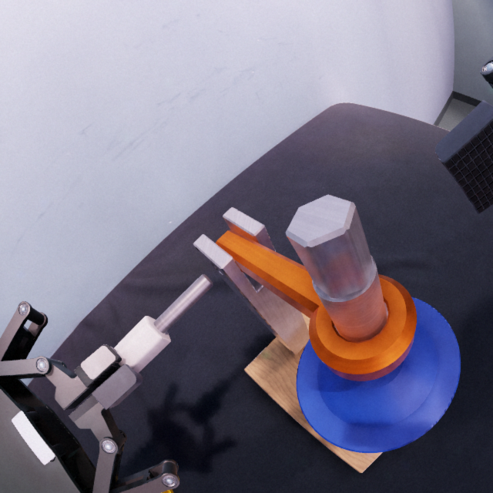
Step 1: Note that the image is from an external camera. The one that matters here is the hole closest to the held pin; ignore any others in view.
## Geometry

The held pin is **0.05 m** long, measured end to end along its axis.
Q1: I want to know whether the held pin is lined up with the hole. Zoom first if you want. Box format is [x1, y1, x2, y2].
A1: [160, 250, 270, 360]
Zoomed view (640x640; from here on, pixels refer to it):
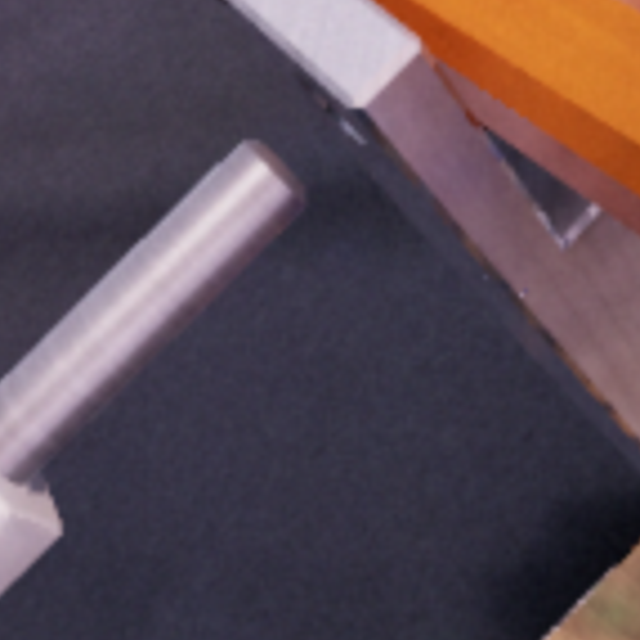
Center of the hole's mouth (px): (330, 106)
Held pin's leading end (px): (283, 164)
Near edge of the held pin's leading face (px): (284, 164)
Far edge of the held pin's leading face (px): (283, 164)
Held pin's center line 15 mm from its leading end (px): (125, 321)
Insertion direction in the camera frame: [0.69, -0.69, 0.21]
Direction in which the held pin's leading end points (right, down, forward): [0.69, -0.69, 0.21]
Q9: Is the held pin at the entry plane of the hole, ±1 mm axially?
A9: No
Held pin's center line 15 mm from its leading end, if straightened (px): (125, 321)
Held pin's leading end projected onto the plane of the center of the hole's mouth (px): (337, 110)
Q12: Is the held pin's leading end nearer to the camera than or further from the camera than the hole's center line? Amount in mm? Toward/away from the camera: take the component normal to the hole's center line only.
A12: Hard to tell from this view: somewhere between 7.0 mm nearer and 15.0 mm further. A closer look or another angle would help.
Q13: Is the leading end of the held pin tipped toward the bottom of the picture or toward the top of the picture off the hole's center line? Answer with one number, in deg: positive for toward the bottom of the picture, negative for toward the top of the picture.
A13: 0
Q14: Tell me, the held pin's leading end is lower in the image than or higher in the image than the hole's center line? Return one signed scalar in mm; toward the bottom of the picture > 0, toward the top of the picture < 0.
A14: 0.6
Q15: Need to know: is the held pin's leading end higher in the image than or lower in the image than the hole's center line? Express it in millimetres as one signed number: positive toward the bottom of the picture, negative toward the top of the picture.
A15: 0.6
